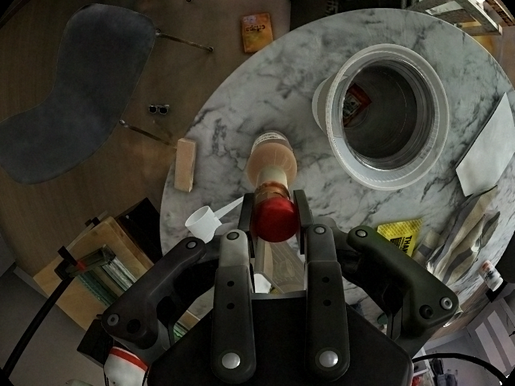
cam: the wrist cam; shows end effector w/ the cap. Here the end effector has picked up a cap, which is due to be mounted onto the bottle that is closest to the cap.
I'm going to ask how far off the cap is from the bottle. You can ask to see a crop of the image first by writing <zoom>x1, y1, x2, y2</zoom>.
<zoom>220, 170, 320, 270</zoom>
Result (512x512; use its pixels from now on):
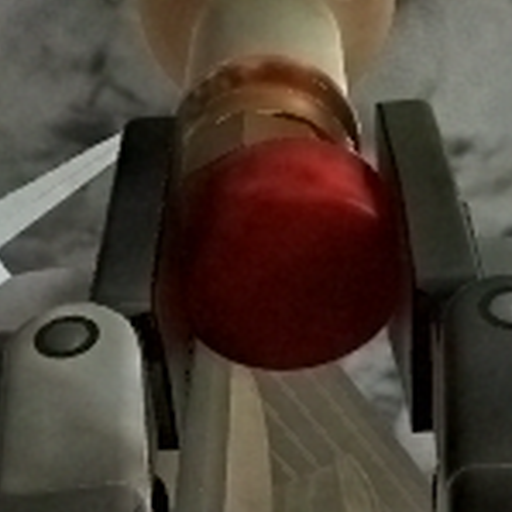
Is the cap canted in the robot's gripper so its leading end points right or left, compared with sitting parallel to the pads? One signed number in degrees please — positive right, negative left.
2
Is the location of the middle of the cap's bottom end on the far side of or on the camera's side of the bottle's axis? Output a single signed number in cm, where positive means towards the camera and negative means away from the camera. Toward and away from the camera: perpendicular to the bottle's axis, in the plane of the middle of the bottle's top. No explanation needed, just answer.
0.0
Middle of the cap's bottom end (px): (284, 228)
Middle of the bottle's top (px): (254, 224)
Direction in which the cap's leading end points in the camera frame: [0.08, -0.44, 0.90]
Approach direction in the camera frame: [0.07, -0.44, 0.90]
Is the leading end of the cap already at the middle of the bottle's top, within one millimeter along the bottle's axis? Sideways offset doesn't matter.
Yes
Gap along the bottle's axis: 0.1 cm
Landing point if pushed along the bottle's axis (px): (284, 225)
